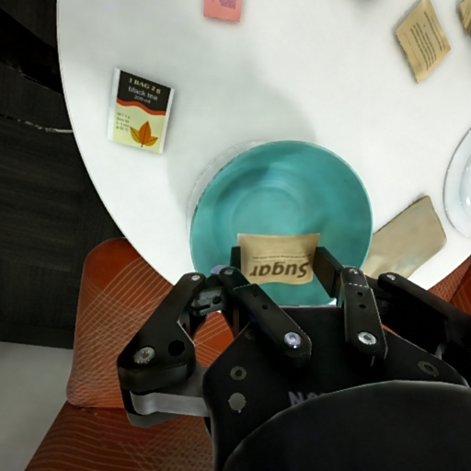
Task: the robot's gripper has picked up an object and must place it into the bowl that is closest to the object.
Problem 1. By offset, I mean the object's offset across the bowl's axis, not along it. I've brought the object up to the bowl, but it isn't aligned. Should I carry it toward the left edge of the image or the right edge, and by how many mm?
The right edge, 16.3 mm
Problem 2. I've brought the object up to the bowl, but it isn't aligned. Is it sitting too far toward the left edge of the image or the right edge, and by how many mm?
The left edge, 16.3 mm
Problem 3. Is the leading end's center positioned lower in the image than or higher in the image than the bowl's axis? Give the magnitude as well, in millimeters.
Lower, 8.4 mm
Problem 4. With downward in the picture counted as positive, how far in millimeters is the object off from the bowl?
+8.4 mm
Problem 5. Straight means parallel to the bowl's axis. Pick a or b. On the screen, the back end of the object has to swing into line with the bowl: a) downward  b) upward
b
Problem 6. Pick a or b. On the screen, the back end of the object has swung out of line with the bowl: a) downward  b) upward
a
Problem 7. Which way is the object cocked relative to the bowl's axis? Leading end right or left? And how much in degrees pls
Right, 7°
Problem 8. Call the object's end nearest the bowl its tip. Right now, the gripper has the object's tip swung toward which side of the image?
Right
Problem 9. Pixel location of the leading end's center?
(276, 261)
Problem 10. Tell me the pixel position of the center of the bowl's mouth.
(287, 242)
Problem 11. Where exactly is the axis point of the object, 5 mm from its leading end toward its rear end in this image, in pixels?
(277, 264)
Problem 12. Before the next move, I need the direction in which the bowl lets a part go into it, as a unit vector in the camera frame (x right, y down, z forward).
[-0.16, -0.28, 0.95]
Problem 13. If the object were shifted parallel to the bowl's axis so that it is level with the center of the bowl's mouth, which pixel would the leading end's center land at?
(269, 252)
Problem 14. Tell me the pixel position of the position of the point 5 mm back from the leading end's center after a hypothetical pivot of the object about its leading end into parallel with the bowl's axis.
(278, 264)
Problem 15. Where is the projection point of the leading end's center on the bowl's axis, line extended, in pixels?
(296, 251)
